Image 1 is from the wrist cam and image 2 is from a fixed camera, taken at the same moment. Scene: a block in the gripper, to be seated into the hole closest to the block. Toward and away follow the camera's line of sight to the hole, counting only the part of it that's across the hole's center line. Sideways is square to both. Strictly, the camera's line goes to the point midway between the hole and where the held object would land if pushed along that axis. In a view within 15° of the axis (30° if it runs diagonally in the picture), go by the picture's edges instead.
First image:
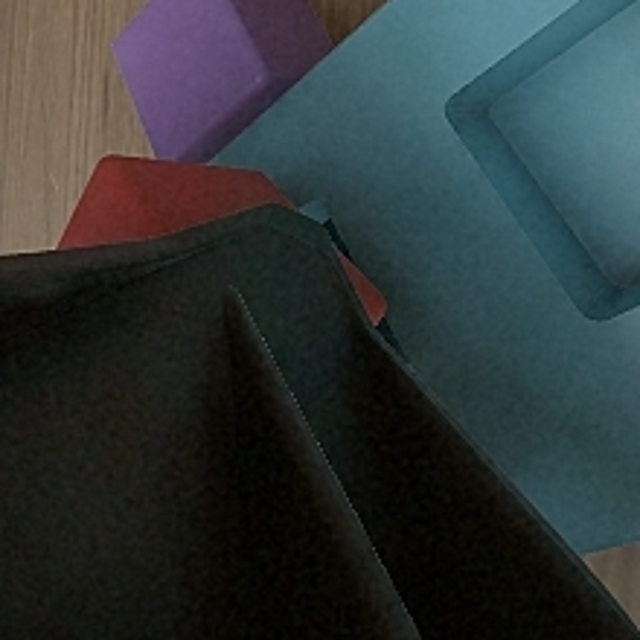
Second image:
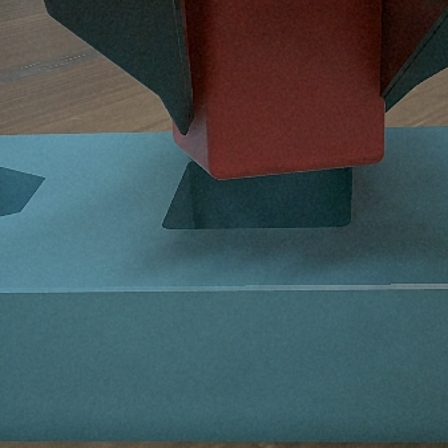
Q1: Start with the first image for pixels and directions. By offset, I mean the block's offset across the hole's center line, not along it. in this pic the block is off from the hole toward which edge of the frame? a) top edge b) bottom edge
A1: a

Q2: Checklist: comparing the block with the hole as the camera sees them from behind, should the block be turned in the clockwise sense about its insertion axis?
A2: Yes

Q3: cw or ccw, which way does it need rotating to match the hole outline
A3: cw

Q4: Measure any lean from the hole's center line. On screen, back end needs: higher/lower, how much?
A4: Lower, 8°

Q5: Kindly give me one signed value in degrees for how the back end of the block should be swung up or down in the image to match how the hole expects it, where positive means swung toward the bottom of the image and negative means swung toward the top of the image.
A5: +8°
